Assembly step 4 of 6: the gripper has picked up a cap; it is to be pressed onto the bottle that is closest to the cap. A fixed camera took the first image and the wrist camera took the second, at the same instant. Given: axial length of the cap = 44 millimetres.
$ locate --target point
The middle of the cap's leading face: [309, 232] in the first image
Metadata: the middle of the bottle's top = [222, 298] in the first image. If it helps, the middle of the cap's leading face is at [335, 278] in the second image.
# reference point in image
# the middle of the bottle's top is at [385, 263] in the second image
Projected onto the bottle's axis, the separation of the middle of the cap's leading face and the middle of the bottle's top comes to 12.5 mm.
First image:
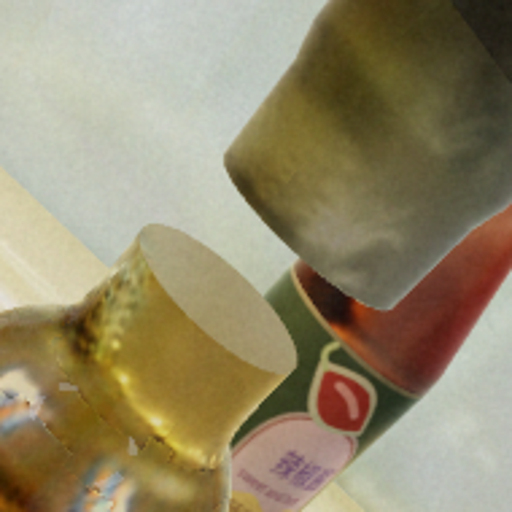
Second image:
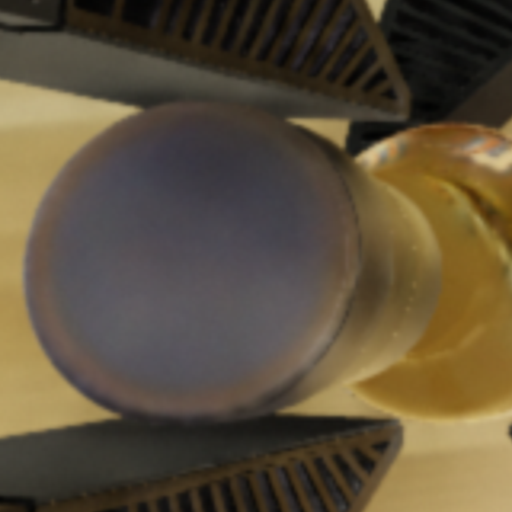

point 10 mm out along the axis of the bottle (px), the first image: [276, 236]
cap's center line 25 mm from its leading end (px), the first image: [464, 52]
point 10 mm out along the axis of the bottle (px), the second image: [360, 259]
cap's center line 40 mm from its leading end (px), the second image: [210, 267]
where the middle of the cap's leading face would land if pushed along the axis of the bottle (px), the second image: [367, 282]
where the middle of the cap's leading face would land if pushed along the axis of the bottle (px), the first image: [241, 307]
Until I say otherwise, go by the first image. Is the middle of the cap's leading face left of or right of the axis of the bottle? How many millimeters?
right, 2.5 mm
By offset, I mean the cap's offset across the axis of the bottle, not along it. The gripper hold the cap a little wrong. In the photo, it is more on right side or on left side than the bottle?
Right side
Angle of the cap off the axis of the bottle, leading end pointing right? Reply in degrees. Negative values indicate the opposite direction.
1
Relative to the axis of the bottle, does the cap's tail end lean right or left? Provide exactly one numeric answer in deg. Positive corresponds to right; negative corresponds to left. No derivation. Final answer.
-1
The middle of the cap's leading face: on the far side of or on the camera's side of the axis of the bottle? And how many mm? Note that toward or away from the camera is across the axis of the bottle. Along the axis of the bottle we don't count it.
far side, 2.2 mm
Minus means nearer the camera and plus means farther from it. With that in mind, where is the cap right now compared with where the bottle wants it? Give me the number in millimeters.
+2.2 mm
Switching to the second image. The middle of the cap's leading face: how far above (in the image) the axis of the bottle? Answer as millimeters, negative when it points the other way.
-2.8
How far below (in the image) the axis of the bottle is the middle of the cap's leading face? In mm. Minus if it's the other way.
2.8
